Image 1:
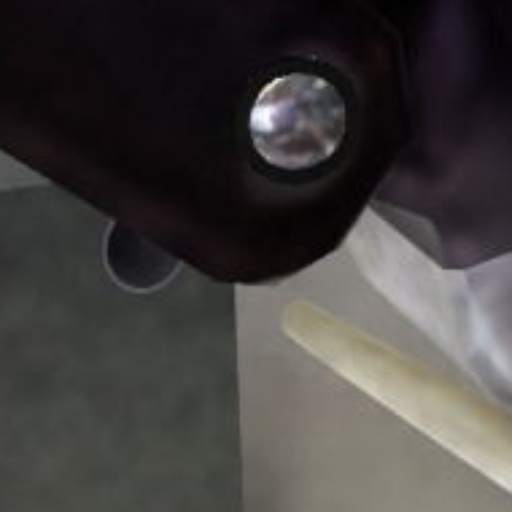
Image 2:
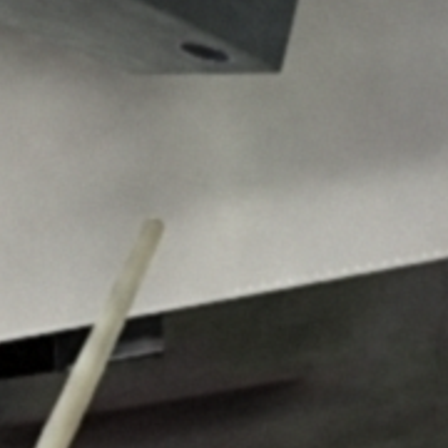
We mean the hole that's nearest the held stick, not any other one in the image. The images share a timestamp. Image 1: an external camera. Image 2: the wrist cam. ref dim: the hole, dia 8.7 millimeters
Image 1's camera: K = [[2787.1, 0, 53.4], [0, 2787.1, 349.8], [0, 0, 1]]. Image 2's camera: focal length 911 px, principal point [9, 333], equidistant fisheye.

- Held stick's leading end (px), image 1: [296, 317]
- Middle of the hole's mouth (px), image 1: [145, 246]
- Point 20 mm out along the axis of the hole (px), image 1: [242, 283]
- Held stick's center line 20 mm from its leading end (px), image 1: [368, 363]
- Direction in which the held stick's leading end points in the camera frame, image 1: [-0.22, -0.21, 0.95]
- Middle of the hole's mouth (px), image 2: [204, 52]
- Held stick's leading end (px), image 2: [156, 220]
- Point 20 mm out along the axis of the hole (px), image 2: [174, 167]
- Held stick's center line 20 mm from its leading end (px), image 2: [106, 330]
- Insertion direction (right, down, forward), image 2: [0.27, -0.96, -0.10]
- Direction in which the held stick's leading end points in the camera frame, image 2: [0.43, -0.90, 0.04]
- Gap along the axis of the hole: 29.2 mm
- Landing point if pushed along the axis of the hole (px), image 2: [201, 53]
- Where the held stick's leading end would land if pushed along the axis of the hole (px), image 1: [150, 260]
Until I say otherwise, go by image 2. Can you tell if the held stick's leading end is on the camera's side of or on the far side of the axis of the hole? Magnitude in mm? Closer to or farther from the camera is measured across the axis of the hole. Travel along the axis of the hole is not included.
1.6 mm to the far side
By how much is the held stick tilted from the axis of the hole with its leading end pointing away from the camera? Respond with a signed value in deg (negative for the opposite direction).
9
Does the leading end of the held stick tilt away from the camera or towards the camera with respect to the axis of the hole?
Away
